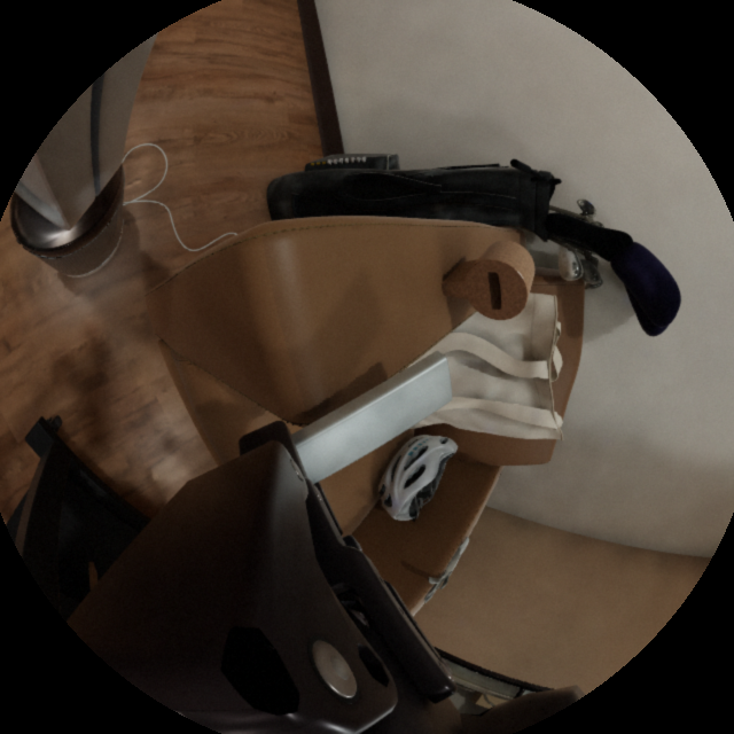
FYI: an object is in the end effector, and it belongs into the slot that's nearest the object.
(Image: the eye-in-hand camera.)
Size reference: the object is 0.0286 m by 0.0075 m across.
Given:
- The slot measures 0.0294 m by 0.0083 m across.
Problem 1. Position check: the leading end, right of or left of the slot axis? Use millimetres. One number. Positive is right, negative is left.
0.7
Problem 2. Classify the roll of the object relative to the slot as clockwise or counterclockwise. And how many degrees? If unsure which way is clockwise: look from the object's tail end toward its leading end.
Clockwise, 3.5°
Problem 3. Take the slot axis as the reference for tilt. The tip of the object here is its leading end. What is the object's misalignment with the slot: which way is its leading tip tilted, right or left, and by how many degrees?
Right, 24.8 degrees
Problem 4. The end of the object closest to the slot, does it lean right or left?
It leans right.
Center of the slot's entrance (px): (495, 291)
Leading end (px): (446, 377)
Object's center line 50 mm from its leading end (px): (353, 434)
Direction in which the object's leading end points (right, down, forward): [0.86, -0.48, 0.18]
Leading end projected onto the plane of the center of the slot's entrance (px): (496, 291)
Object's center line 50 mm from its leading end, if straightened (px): (388, 463)
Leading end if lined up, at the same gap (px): (445, 377)
